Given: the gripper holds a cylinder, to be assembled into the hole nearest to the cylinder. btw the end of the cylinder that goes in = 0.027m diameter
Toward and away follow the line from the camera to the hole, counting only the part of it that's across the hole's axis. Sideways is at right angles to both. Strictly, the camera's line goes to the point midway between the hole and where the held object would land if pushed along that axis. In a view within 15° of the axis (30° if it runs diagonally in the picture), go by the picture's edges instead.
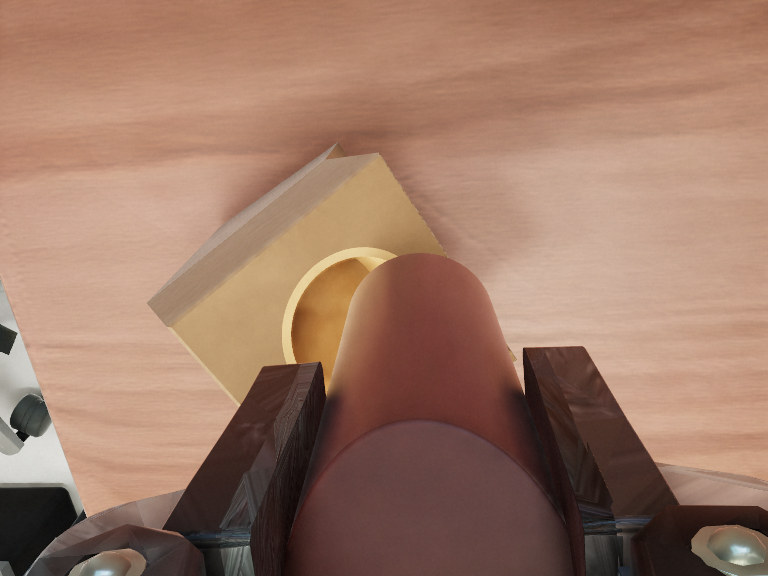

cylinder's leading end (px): (420, 323)
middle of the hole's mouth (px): (361, 330)
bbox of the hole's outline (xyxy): [291, 257, 426, 402]
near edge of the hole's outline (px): (296, 305)
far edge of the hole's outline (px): (421, 352)
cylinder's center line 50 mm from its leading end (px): (427, 469)
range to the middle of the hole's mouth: 13.8 cm
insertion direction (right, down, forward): [-0.42, -0.12, 0.90]
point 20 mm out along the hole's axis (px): (407, 350)
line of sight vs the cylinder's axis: 20°
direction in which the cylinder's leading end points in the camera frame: [0.03, -0.29, 0.96]
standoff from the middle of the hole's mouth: 12.3 mm
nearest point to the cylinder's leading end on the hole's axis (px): (388, 341)
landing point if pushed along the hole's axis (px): (391, 313)
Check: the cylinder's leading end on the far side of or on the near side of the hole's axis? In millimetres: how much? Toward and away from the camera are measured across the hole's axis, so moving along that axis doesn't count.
far side, 4.9 mm
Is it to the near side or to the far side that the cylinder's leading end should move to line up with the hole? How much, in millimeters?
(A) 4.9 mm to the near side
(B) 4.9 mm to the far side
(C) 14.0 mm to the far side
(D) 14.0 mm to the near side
A
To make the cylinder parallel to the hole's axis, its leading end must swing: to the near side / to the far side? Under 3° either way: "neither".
near side
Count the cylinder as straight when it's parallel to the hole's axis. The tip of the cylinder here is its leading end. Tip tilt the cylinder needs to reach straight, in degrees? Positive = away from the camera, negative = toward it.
-21°
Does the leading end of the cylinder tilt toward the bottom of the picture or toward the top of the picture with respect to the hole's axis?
up
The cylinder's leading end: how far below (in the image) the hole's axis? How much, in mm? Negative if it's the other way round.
-5.2
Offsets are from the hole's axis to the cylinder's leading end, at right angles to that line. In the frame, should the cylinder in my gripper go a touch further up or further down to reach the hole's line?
down
